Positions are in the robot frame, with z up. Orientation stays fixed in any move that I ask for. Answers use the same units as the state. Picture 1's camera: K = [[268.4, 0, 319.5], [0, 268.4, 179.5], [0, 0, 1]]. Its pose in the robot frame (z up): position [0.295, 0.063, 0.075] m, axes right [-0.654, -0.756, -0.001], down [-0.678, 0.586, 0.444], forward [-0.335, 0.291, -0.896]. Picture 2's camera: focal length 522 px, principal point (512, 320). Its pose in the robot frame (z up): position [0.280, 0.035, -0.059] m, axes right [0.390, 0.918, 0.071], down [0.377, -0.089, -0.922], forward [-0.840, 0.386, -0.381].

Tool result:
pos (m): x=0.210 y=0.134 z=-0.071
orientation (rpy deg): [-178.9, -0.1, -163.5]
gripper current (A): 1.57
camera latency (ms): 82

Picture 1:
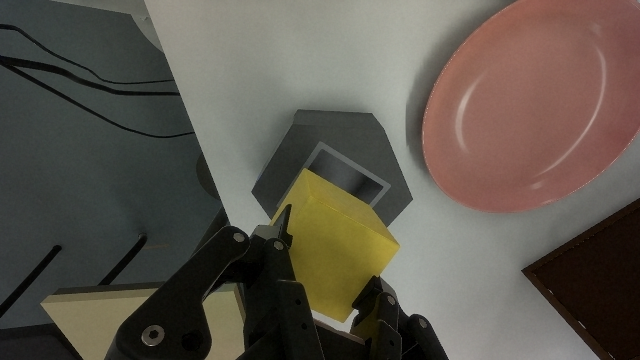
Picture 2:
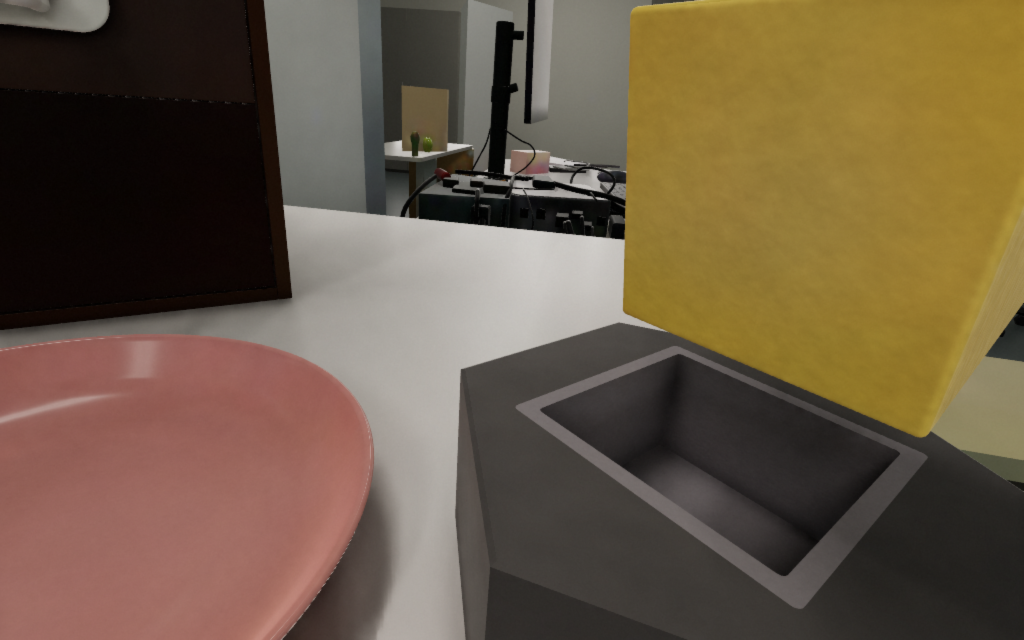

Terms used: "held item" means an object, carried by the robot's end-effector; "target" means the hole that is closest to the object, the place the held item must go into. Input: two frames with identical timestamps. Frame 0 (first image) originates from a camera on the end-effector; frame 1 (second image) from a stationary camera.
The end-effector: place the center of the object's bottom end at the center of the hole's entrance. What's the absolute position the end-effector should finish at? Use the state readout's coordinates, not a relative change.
x=0.201 y=0.124 z=-0.107
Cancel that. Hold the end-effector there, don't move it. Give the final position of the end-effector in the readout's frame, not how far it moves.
x=0.210 y=0.134 z=-0.071
